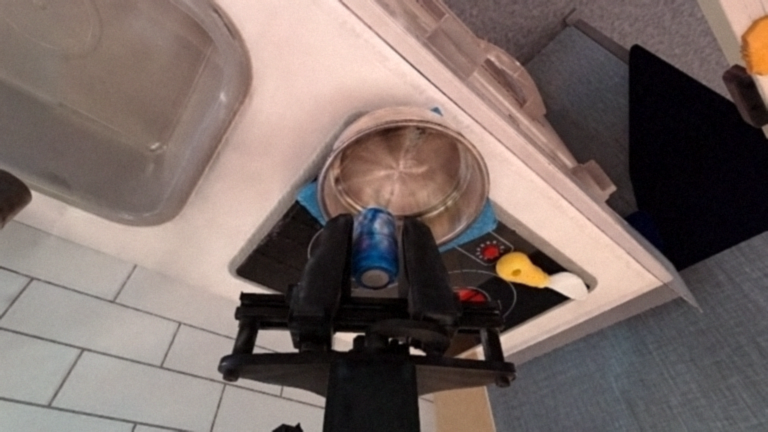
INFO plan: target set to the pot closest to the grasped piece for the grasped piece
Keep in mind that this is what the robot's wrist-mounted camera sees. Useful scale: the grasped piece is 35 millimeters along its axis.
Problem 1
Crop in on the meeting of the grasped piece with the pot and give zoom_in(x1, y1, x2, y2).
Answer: zoom_in(170, 20, 530, 380)
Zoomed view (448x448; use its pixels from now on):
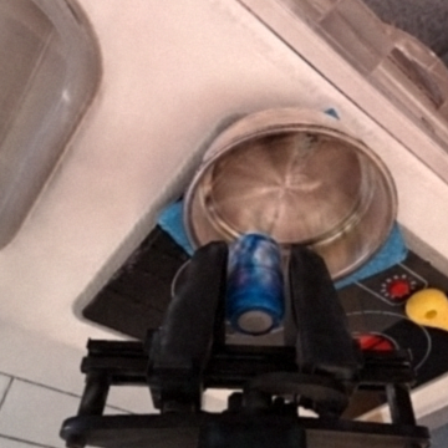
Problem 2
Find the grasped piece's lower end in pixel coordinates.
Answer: [255, 252]
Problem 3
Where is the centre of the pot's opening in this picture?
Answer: [289, 222]
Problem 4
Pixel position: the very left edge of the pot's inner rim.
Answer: [190, 226]
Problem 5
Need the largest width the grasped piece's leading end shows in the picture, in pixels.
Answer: 53 px
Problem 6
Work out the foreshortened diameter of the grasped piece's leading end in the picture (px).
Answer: 38 px
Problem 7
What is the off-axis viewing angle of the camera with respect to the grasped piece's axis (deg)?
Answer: 45°
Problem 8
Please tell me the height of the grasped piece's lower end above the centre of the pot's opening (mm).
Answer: 26.2 mm
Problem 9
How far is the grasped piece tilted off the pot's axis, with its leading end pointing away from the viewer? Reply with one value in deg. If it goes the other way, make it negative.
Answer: -1
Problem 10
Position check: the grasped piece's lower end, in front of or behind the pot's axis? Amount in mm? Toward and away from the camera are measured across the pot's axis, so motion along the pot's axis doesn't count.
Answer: In front, 7.3 mm
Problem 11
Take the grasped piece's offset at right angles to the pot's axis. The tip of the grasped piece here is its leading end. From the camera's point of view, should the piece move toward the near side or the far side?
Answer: Toward the far side.
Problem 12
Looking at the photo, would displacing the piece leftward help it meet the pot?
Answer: No
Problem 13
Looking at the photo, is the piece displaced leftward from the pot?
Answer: Yes
